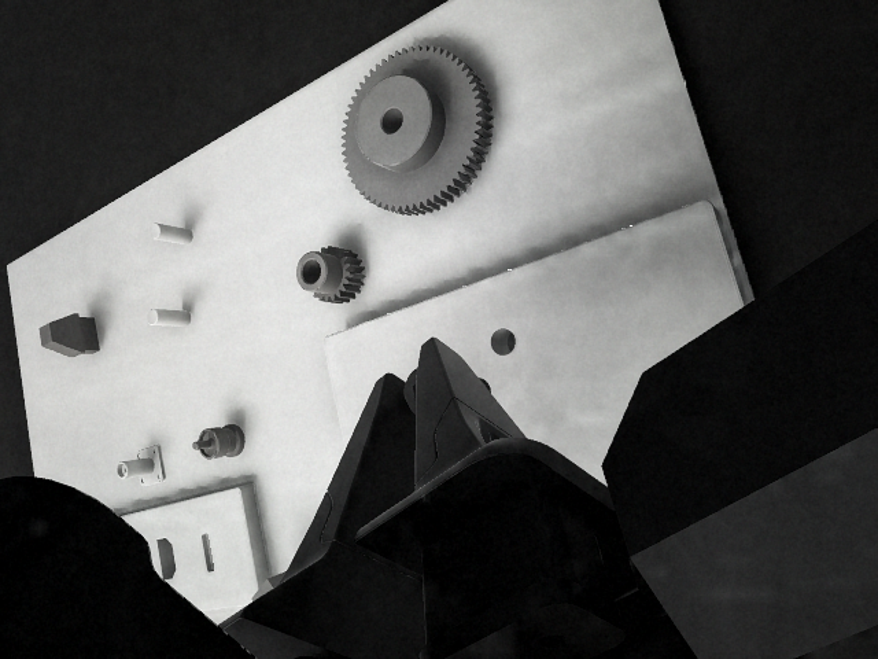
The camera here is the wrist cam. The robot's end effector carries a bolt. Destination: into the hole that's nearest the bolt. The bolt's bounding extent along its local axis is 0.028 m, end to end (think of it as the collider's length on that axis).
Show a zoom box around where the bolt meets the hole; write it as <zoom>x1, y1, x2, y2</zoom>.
<zoom>360, 280, 580, 500</zoom>
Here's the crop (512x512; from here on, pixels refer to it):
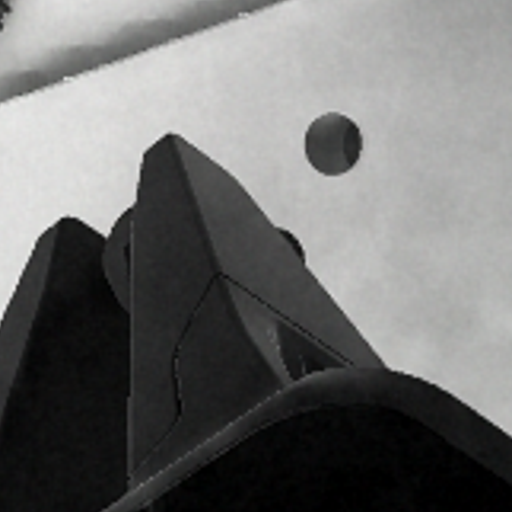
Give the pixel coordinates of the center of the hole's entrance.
(332, 143)
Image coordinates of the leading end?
(275, 261)
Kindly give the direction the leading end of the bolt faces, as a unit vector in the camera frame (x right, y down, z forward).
[0.50, 0.09, 0.86]
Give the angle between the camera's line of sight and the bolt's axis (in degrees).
26.6
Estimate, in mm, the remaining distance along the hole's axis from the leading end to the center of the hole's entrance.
41 mm
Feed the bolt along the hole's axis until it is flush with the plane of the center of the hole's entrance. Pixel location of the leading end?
(403, 246)
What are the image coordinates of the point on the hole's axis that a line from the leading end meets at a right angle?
(194, 138)
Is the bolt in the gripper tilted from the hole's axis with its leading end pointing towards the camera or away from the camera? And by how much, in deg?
Can't tell exactly from this view: somewhere between 15.0 deg towards and 18.0 deg away. I'd look again from closer, or from another side.
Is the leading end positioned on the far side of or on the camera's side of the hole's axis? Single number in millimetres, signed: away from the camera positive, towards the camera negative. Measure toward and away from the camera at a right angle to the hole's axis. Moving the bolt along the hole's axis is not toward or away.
-10
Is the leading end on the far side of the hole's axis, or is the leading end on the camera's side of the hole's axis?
Camera's side
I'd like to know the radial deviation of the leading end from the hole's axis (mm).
18
